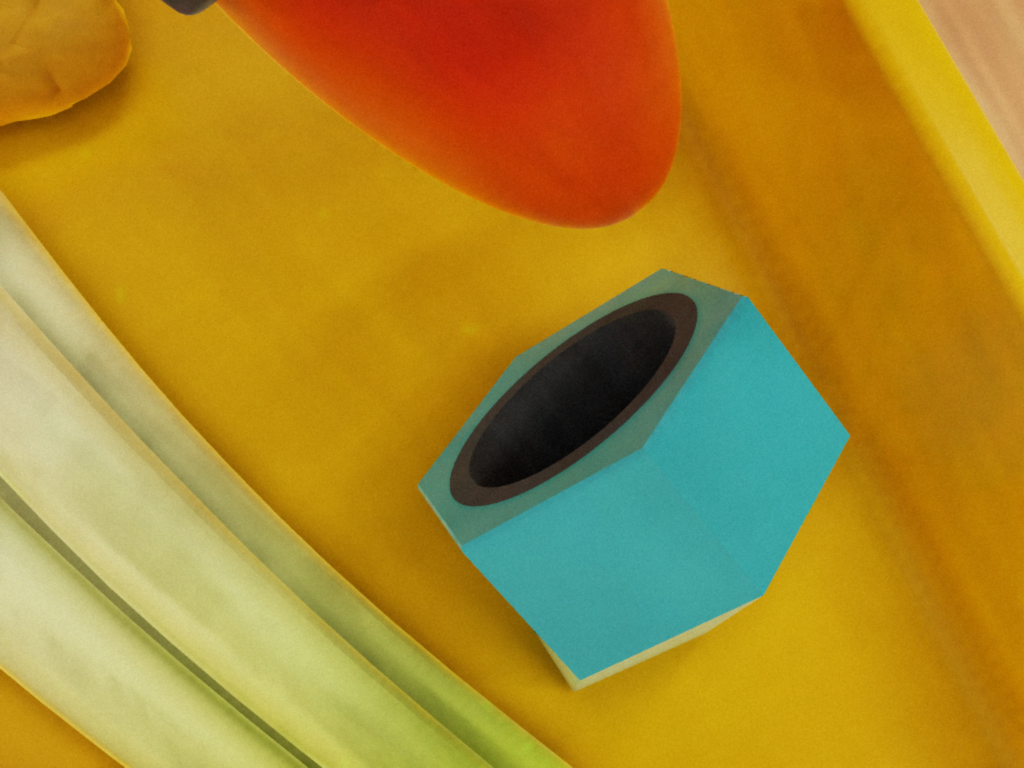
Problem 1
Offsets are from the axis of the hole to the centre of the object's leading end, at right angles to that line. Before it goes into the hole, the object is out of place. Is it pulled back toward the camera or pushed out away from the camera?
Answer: Pushed out
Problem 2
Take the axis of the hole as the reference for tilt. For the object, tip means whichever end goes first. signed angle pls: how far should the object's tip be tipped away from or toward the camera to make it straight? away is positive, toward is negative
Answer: -3.3°
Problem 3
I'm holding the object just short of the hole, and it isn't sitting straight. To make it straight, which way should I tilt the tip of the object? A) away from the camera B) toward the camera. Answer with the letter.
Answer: B
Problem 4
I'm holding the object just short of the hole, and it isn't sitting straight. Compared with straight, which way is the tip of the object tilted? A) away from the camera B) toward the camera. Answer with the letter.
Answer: A
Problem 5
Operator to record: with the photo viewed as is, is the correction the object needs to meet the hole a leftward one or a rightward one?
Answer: Leftward
